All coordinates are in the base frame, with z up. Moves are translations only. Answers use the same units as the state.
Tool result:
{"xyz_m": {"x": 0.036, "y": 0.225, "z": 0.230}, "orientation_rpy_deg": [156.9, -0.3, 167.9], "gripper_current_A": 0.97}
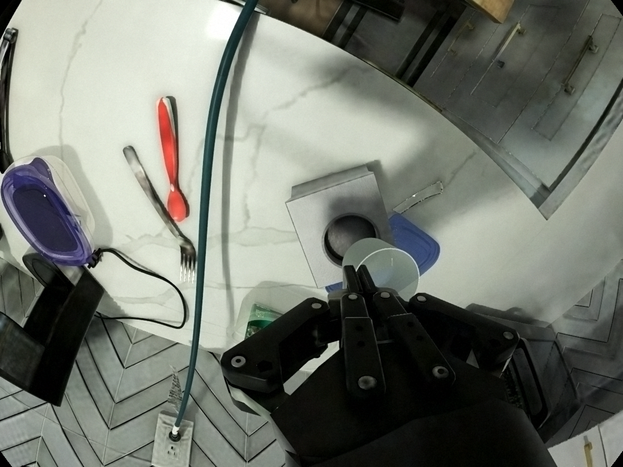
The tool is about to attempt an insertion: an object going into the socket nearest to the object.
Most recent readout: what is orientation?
[156.9, -0.3, 167.9]
